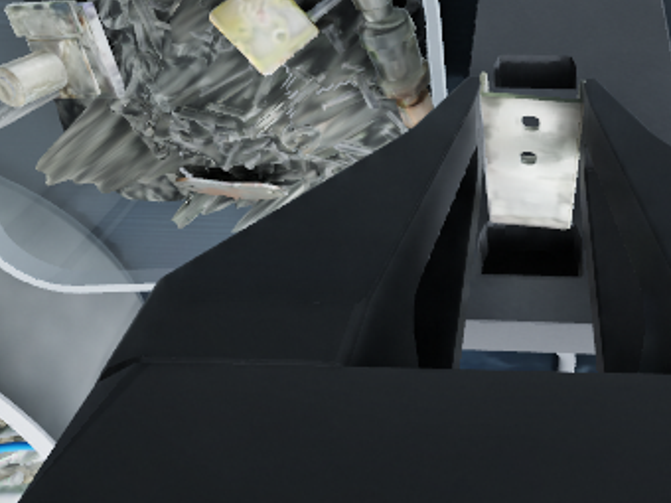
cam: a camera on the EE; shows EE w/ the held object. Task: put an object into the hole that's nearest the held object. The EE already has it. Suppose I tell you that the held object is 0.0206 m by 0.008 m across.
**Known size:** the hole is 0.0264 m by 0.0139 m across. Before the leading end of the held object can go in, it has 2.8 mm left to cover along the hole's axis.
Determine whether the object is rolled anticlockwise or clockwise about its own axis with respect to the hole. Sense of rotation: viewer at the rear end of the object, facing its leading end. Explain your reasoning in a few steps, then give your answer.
Across its leading end, its midline runs from (491, 208) to (570, 215)
Matched to the hole, that would run from (491, 210) to (570, 213)
So it's rolled about 4° clockwise
So: Clockwise

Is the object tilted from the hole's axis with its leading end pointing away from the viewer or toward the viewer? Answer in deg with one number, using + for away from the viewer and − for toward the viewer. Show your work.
Leading end at (531, 211)
50 mm back along its center line: (532, 98)
If it were straight, that would be at (531, 92)
The difference has a component of 5.2 px toward the viewer
At about 4.03 px/mm, that's 5.2 / 4.03 = 1.3 mm
Its rear end leans asin(1.3 / 50) = 1° that way, so its leading end points away from the viewer
So: 1

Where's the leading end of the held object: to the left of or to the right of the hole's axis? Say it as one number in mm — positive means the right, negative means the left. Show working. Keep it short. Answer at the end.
Leading end at (531, 211), hole at (530, 247)
Gap along the axis ≈ 2.8 mm
Pushed straight in, it lands at (530, 216)
Its miss has a component of 0.8 px to the right
Scale that way ≈ 3.89 px/mm
Offset = 0.8 / 3.89 = 0.2 mm
So: 0.2

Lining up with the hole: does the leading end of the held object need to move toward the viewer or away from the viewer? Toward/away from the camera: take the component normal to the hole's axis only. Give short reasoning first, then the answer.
Leading end at (531, 211), hole at (530, 247)
Gap along the axis ≈ 2.8 mm
Pushed straight in, it lands at (530, 216)
Its miss has a component of 30.9 px away from the viewer
Scale that way ≈ 3.73 px/mm
Offset = 30.9 / 3.73 = 8.3 mm
So: Toward
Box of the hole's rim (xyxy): [476, 220, 583, 277]
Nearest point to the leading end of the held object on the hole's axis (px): (530, 243)
